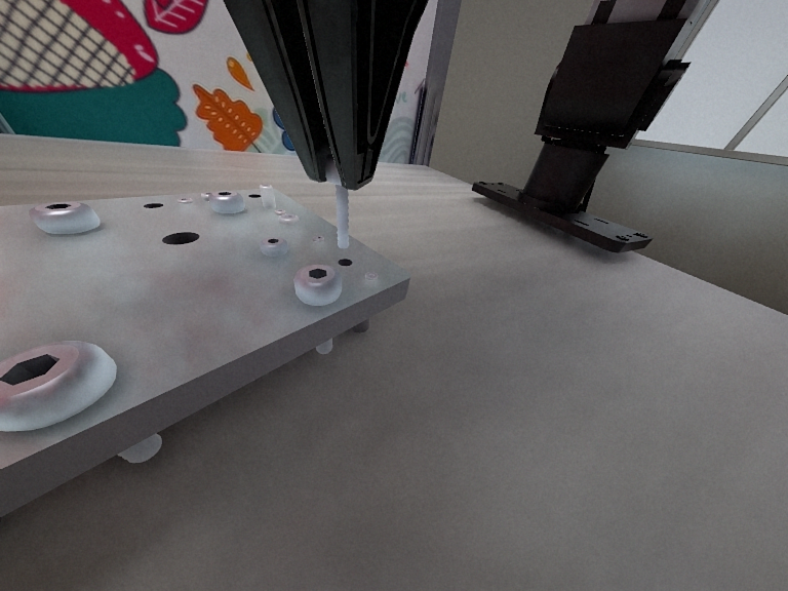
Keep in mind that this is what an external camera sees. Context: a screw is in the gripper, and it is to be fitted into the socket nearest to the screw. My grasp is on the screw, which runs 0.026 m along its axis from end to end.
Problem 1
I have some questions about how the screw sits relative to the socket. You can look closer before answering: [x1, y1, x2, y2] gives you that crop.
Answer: [280, 160, 420, 300]
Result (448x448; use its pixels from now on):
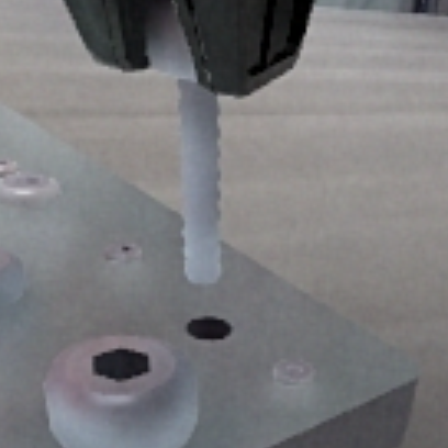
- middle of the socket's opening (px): [209, 328]
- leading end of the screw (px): [203, 277]
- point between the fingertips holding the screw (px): [204, 42]
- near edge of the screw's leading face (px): [203, 286]
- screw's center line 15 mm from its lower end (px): [199, 121]
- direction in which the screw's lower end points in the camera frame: [-0.11, 0.79, 0.60]
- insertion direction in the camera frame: [-0.13, 0.78, 0.61]
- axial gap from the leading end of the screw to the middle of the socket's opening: 7.1 mm
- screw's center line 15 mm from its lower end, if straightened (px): [202, 122]
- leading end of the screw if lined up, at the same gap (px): [209, 269]
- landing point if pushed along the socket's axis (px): [203, 338]
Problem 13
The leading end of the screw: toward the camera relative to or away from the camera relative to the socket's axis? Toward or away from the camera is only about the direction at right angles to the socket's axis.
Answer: toward
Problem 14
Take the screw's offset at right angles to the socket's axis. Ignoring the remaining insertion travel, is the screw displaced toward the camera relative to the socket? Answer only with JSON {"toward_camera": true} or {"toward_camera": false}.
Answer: {"toward_camera": true}
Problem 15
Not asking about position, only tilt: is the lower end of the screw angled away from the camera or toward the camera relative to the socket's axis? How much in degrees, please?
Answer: toward, 1 deg
